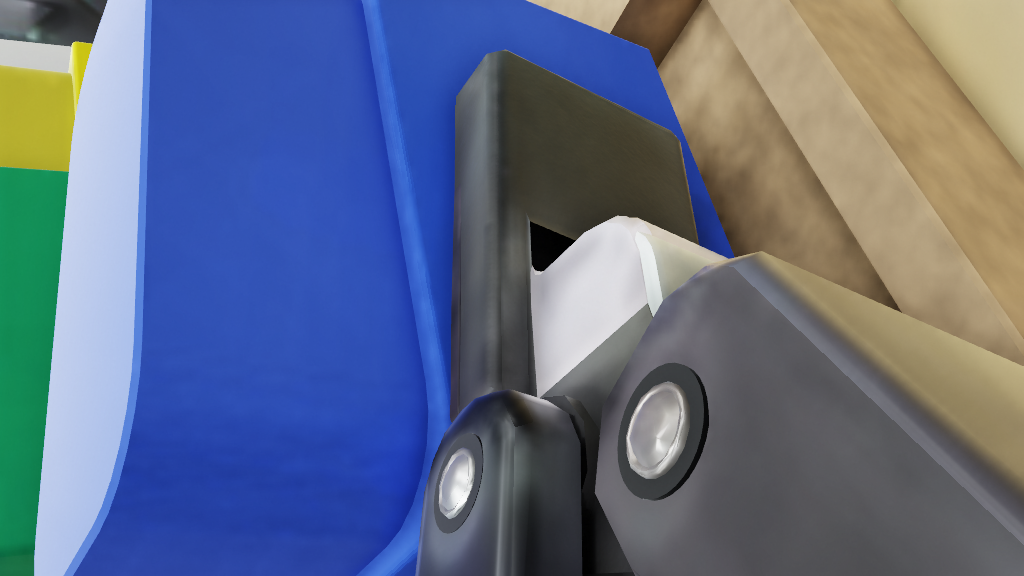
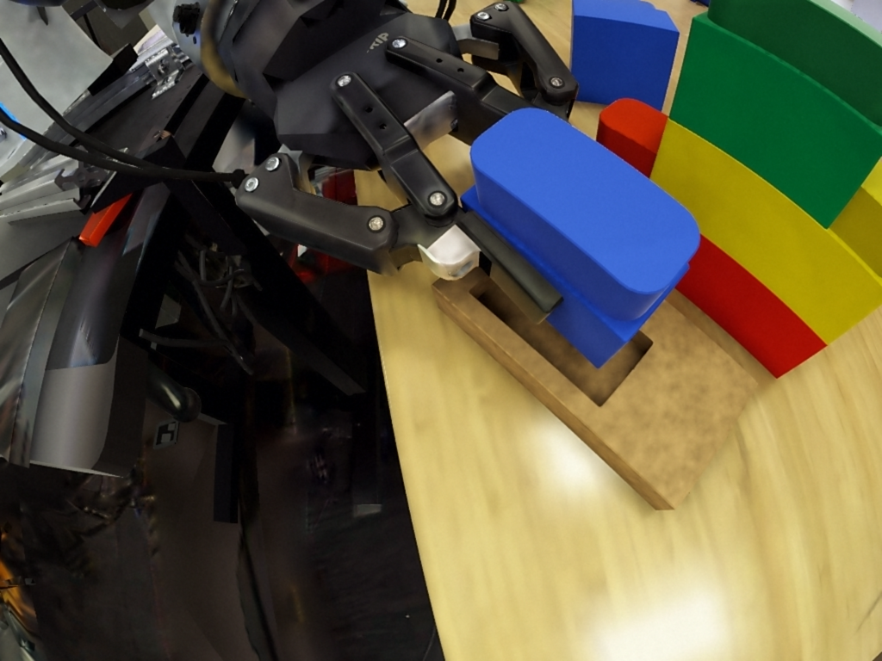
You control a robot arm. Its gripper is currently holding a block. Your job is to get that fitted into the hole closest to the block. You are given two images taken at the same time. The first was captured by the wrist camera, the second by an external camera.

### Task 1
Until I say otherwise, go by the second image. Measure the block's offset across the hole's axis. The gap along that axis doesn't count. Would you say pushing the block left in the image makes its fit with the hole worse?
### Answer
Yes
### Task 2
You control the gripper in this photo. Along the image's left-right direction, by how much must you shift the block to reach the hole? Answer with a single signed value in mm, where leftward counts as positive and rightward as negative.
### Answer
-2.5 mm
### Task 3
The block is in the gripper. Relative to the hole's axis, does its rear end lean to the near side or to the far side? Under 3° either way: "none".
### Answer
near side
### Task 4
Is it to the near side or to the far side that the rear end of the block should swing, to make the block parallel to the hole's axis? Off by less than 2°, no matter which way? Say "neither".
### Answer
far side
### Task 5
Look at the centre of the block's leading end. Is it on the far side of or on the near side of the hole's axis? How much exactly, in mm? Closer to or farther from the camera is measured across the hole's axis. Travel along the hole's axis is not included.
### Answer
far side, 11.5 mm
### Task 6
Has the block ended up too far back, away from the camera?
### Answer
Yes
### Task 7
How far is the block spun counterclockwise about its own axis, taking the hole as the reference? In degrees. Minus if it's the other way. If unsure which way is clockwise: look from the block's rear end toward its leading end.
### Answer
-1
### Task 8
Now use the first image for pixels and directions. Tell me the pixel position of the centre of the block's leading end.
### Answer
(640,331)
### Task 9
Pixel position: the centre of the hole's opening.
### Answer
(699,230)
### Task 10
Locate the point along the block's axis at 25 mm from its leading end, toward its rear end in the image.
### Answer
(447,291)
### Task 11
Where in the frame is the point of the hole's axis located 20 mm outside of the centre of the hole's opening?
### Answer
(549,220)
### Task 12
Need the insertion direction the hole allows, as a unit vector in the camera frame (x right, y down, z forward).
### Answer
[0.87, 0.03, 0.49]
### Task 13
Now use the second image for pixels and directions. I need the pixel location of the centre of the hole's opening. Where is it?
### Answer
(561,316)
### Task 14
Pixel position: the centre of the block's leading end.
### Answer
(562,279)
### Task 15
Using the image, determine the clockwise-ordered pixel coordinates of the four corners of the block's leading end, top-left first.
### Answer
(472,253), (528,203), (652,308), (598,370)
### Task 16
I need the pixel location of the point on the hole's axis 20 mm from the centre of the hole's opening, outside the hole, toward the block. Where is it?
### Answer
(568,288)
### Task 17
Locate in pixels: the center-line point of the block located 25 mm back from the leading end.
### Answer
(570,248)
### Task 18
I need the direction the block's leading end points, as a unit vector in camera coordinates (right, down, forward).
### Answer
[0.19, 0.27, 0.95]
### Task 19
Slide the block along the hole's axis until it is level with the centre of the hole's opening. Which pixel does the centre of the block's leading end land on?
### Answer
(560,288)
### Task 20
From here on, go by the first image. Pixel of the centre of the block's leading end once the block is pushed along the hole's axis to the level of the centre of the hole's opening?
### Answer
(684,331)
